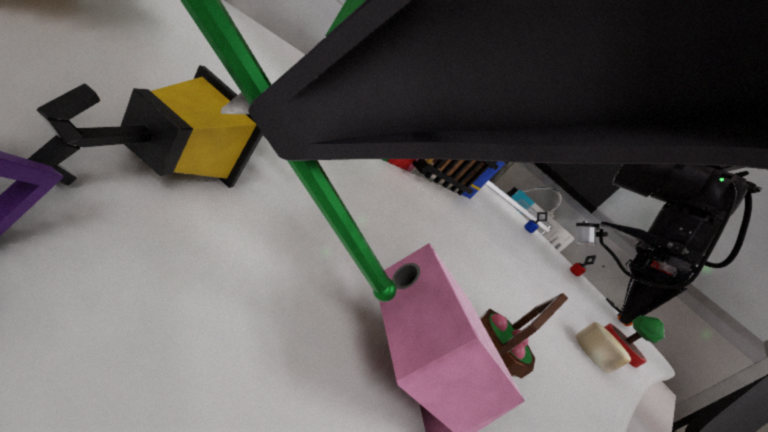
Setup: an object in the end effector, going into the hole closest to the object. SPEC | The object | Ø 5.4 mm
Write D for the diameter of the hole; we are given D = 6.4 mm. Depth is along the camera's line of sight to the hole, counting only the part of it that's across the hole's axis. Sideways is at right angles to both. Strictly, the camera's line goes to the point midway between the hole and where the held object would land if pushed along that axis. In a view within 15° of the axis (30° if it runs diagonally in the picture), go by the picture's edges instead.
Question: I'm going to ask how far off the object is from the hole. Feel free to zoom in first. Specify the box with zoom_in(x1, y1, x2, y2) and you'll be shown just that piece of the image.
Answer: zoom_in(310, 200, 480, 370)
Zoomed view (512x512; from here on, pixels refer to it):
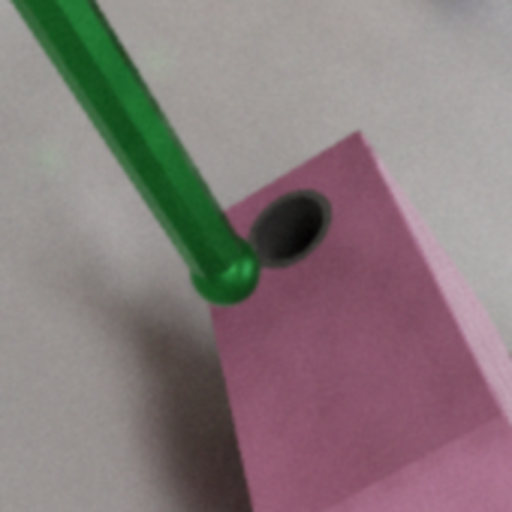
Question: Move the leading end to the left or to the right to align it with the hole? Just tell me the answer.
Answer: right
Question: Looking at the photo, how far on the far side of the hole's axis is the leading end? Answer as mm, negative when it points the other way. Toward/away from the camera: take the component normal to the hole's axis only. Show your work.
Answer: Leading end at (238, 291), hole at (288, 228)
Gap along the axis ≈ 3.0 mm
Pushed straight in, it lands at (258, 313)
Its miss has a component of 42.7 px nearer to the camera
Scale that way ≈ 8.54 px/mm
Offset = 42.7 / 8.54 = 5.0 mm
Final answer: -5.0
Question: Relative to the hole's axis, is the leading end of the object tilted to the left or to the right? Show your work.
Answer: Leading end at (238, 291)
20 mm back along its center line: (119, 103)
If it were straight, that would be at (83, 121)
The difference has a component of 39.2 px to the right
At about 15.4 px/mm, that's 39.2 / 15.4 = 2.5 mm
Its tail end leans asin(2.5 / 20) = 7° that way, so its leading end points to the left
Final answer: left
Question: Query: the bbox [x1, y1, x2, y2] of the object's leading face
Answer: [210, 266, 268, 318]
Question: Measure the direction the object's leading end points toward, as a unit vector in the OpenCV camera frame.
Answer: [0.40, 0.75, 0.53]
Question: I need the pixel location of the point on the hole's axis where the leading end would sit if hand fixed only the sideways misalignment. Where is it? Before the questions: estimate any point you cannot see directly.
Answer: (271, 206)
